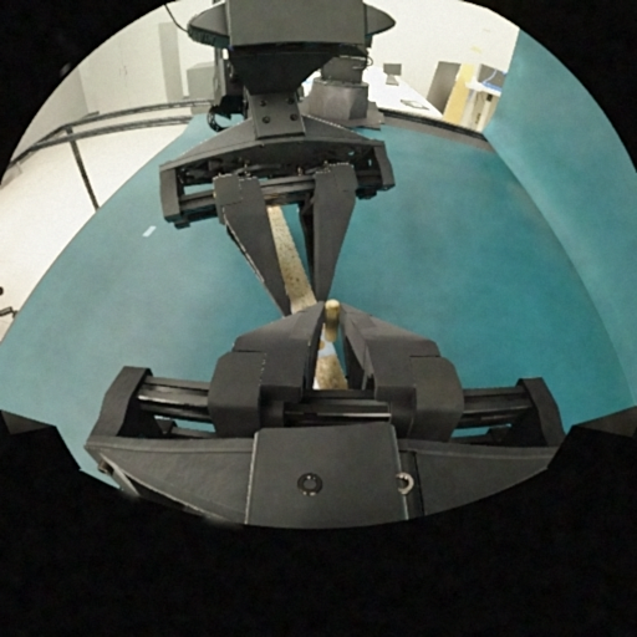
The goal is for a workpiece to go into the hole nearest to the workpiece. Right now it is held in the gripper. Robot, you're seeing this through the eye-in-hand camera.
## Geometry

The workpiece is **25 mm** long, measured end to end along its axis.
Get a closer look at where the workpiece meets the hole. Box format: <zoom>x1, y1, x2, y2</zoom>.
<zoom>250, 260, 380, 390</zoom>
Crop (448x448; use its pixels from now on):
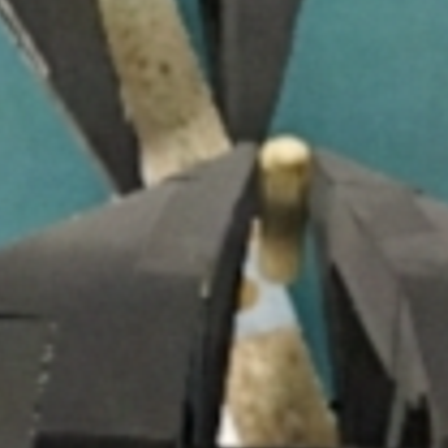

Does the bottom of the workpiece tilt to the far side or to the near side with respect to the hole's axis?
Near side

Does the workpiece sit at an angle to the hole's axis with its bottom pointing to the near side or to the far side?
Near side

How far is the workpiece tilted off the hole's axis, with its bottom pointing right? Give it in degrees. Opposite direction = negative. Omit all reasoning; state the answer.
4

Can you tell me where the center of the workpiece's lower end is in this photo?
(279, 273)

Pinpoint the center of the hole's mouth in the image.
(237, 293)

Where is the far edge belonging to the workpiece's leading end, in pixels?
(281, 257)

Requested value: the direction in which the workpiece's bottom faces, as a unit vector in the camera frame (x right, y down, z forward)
[-0.02, 0.79, 0.61]

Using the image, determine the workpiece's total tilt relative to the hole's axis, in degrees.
16 degrees
